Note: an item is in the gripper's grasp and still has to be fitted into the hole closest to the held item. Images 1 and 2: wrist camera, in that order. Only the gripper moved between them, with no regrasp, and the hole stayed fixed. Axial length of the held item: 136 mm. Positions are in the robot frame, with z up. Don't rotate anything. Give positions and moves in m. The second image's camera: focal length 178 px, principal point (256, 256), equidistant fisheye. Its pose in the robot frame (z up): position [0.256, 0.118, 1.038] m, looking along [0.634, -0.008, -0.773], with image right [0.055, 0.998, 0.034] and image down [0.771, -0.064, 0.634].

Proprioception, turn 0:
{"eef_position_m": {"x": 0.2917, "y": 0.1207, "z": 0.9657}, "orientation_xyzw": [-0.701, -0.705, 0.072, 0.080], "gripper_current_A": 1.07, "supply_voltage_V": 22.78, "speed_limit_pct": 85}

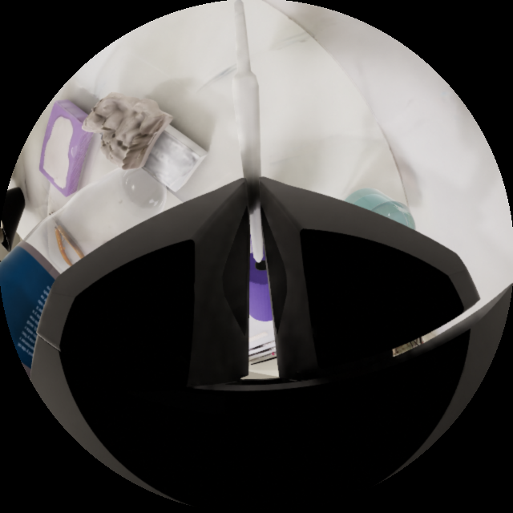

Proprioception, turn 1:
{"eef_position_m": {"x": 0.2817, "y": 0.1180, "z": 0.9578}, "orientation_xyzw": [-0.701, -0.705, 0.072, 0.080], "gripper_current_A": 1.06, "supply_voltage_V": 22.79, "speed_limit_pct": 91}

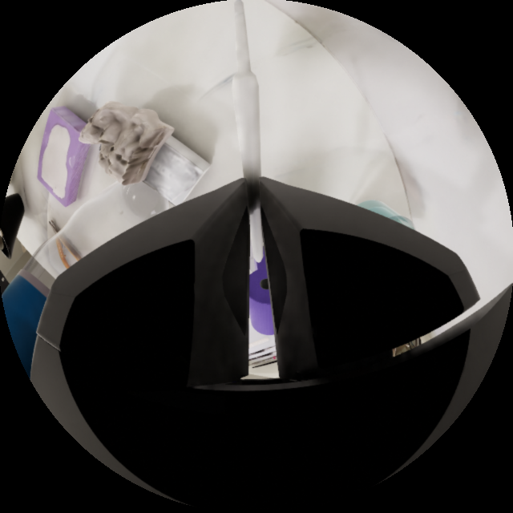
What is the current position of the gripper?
{"x": 0.2817, "y": 0.1180, "z": 0.9578}
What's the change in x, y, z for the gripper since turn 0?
{"x": -0.0100, "y": -0.0027, "z": -0.0079}
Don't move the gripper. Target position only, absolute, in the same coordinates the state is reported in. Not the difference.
{"x": 0.2817, "y": 0.1180, "z": 0.9578}
